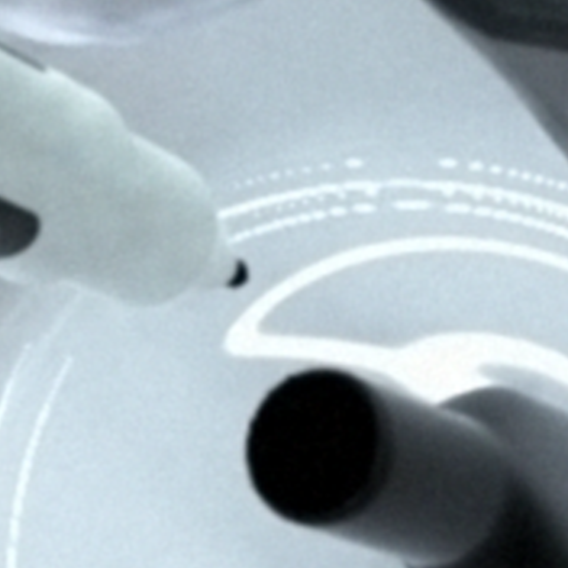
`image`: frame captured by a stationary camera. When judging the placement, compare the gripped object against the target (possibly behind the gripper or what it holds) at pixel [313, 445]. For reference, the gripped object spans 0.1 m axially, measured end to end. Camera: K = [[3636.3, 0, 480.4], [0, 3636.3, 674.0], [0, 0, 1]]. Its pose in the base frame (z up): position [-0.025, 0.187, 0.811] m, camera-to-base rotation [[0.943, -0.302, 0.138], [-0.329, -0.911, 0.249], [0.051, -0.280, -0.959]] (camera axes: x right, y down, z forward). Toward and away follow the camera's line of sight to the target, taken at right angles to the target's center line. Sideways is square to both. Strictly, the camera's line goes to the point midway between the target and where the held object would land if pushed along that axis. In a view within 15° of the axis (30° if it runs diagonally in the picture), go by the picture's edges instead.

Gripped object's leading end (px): x=249, y=280
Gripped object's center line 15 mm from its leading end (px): x=136, y=227
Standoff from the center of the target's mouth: 17.4 mm
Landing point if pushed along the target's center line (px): x=378, y=336
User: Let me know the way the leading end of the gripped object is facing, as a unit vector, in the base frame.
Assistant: [0.43, 0.03, -0.90]
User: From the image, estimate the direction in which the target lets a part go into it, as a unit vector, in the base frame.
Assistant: [0.48, 0.00, -0.88]
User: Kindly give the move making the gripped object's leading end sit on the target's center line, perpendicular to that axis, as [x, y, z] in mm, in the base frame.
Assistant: [-5.7, -4.5, -3.1]
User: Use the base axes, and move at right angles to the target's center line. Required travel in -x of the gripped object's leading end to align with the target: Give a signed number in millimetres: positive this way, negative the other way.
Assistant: +5.7
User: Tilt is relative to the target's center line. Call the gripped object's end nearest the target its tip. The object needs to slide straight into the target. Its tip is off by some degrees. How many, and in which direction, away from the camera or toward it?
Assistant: 4 degrees, away from the camera.
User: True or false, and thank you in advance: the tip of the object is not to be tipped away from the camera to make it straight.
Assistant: True
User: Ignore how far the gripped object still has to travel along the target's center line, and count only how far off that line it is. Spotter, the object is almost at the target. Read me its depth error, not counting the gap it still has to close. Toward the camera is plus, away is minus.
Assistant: +1.5 mm
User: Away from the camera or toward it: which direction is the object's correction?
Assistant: Away from the camera.
